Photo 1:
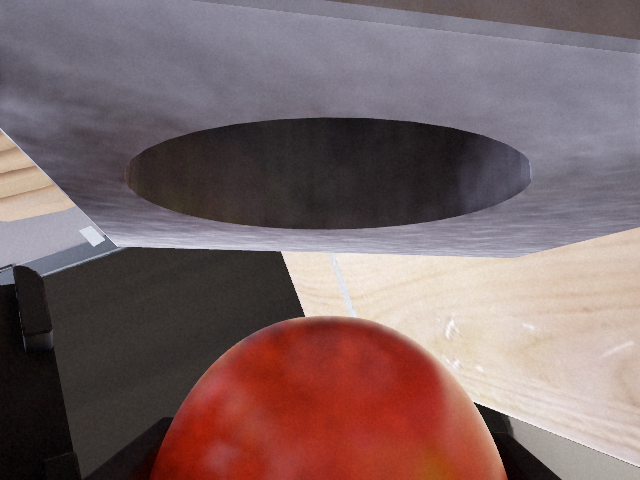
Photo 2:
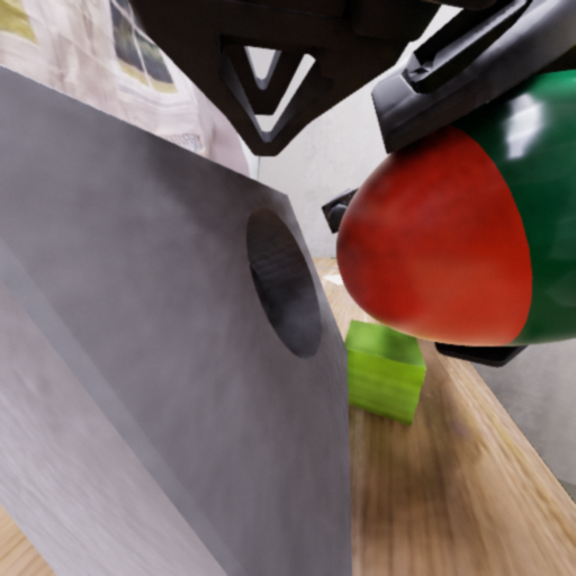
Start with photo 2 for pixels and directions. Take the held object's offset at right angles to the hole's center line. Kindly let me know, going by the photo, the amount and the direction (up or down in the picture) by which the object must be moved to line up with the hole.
Up, 3.7 mm

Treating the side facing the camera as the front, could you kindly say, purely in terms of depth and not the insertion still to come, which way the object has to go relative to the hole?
Toward the back
